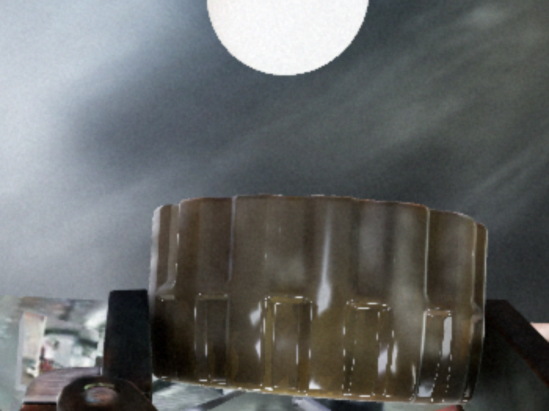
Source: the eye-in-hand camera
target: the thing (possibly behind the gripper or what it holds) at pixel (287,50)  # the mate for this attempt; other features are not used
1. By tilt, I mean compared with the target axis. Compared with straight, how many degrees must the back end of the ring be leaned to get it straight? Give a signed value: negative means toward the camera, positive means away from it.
-26°
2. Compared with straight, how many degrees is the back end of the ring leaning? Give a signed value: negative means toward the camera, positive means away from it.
+26°
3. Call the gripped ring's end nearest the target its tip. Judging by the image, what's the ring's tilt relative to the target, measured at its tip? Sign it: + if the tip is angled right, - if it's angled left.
3°
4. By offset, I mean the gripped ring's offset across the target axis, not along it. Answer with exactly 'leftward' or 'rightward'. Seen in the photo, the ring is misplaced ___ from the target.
rightward
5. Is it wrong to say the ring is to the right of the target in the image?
No
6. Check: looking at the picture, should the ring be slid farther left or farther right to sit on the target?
Farther left
